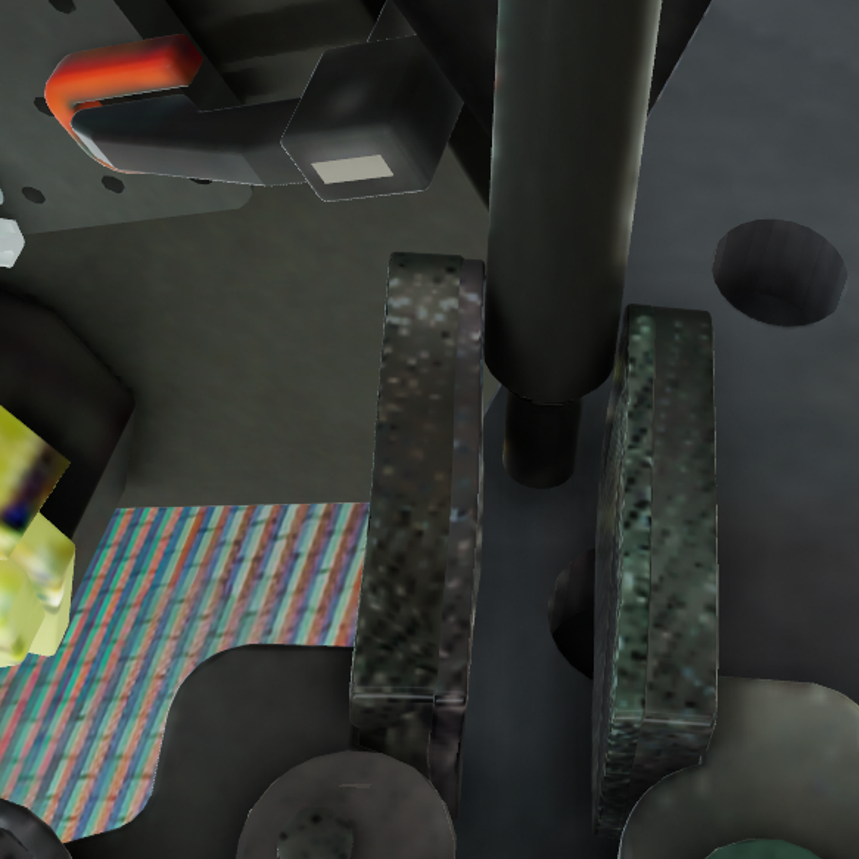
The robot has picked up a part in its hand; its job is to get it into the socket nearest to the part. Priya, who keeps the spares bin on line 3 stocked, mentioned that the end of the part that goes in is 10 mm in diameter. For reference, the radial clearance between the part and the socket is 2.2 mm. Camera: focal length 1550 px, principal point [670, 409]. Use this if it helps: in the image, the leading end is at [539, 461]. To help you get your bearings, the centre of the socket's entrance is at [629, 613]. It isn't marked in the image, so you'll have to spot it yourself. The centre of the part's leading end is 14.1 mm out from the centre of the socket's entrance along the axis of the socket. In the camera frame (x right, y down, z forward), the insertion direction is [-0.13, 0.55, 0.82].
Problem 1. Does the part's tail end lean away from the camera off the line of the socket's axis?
yes
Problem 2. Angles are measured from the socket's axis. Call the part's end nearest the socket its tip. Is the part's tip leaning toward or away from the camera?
It's leaning toward the camera.
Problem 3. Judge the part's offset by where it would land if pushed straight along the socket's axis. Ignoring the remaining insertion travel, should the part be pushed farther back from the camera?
No.
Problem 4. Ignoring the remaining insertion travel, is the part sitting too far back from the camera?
Yes.
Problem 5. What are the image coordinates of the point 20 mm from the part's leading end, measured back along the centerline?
[555, 282]
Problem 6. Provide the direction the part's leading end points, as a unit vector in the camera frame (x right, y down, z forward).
[-0.12, 0.68, 0.72]
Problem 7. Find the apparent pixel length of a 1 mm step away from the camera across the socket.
10.2
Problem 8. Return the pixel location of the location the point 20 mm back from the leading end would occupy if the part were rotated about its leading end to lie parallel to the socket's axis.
[556, 314]
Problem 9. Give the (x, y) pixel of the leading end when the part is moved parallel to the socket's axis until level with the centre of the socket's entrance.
[530, 543]
